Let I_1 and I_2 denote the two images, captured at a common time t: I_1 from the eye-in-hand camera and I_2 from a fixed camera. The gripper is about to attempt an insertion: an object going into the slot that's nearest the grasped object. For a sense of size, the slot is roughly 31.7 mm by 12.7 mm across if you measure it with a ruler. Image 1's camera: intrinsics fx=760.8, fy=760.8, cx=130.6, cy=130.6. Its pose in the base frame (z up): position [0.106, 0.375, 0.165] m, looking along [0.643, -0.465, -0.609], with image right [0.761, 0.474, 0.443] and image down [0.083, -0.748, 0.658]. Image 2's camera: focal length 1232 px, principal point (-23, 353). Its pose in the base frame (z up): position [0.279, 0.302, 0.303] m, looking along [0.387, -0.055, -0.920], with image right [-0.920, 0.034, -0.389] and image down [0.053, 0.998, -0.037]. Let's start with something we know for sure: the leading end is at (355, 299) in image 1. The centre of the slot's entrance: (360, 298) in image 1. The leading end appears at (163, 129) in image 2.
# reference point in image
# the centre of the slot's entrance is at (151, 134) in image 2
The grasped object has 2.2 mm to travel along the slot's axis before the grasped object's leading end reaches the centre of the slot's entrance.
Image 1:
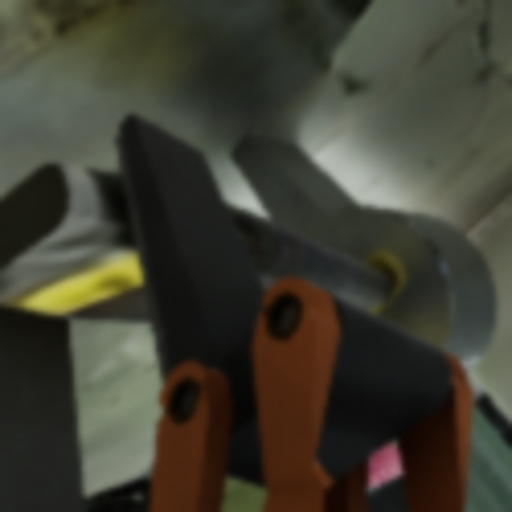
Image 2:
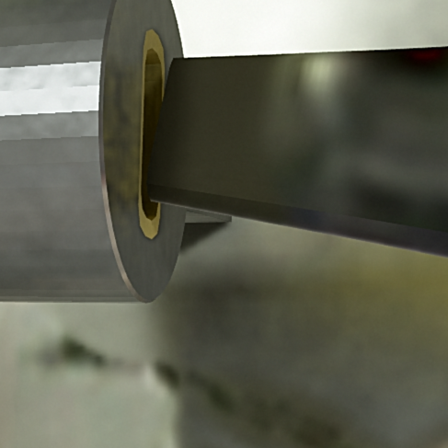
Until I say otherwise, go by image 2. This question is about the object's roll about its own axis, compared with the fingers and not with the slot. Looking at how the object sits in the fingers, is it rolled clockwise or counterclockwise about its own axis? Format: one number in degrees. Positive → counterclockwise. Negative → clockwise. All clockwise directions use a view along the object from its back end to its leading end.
-11
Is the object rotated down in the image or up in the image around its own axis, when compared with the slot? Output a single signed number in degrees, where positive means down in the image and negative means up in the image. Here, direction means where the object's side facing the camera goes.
-16
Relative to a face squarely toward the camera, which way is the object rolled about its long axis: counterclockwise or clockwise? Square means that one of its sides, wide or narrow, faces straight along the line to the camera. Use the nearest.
clockwise
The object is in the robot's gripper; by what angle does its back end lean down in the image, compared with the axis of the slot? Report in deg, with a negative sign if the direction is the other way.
7
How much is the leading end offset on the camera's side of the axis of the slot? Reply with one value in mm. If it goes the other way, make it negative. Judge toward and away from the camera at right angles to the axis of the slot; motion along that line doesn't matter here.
-0.2
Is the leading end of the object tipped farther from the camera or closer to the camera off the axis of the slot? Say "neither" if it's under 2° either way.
neither
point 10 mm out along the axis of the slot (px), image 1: (344, 298)
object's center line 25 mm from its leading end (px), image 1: (317, 292)
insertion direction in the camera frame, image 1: [0.72, 0.14, 0.68]
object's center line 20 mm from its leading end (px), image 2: (271, 137)
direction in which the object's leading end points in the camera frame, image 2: [-0.92, -0.13, 0.36]
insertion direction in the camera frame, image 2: [-0.92, -0.02, 0.39]
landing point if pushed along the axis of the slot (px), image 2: (152, 130)
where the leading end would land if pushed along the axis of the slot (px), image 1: (358, 299)
